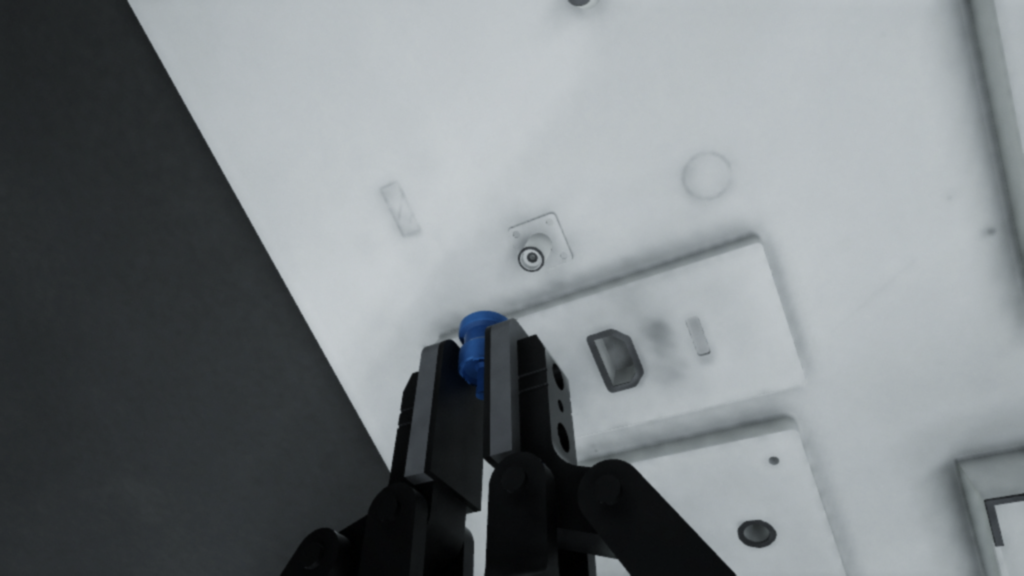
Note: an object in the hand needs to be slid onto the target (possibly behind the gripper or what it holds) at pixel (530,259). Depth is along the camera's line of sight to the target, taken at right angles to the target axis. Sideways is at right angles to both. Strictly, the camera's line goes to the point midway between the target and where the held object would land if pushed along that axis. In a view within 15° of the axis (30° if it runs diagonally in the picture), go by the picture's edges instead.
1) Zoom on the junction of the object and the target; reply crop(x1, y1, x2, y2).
crop(350, 230, 560, 440)
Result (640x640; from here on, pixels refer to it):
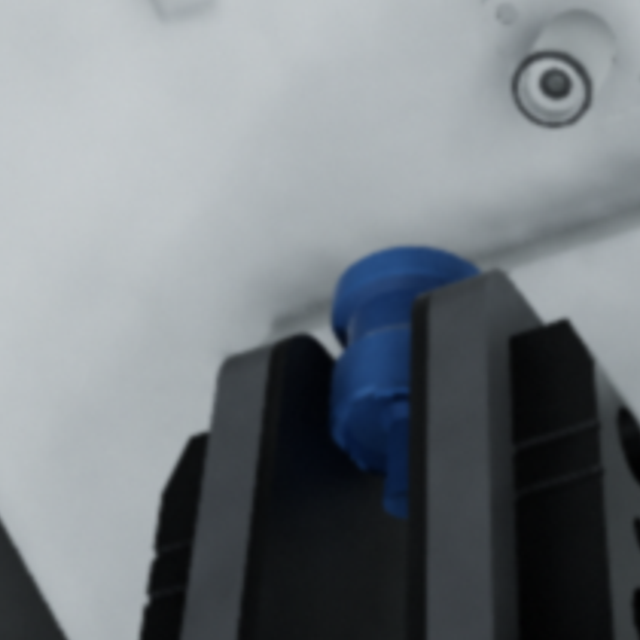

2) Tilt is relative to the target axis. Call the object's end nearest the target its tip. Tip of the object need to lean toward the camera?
No

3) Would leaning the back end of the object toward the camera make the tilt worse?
No
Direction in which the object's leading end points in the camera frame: [0.01, -0.70, 0.71]
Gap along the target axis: 3.5 cm
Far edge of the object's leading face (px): [377, 344]
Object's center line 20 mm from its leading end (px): [405, 484]

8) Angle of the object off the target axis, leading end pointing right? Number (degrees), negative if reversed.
-21

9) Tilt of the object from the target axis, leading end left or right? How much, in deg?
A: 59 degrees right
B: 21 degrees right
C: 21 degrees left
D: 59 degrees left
C
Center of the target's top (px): [551, 91]
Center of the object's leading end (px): [414, 297]
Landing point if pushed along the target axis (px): [501, 158]

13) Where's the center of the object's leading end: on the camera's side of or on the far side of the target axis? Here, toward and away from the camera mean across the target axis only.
Far side

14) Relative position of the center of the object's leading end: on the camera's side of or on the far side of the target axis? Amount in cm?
Far side, 0.9 cm
